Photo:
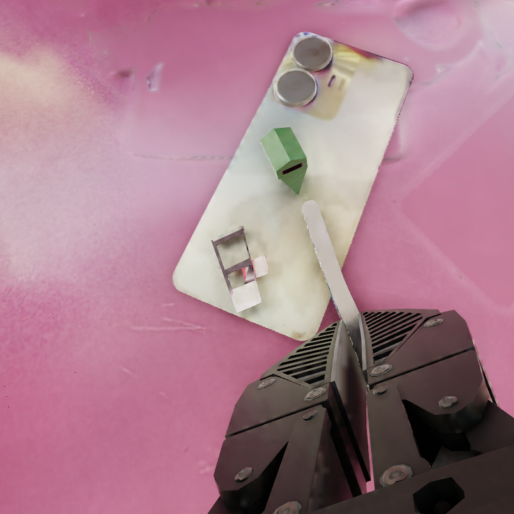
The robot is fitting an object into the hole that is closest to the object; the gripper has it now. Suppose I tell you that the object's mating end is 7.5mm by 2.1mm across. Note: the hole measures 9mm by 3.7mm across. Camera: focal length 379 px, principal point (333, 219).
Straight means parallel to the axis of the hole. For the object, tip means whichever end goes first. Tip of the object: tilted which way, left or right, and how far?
7° to the right
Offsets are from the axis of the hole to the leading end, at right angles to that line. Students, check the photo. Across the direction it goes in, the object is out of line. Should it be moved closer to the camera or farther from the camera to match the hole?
Closer
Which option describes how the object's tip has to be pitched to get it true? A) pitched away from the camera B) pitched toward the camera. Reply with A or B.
A
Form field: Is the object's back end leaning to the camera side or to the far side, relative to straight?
The back end leans 5° to the far side.
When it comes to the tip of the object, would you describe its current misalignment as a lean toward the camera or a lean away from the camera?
Toward
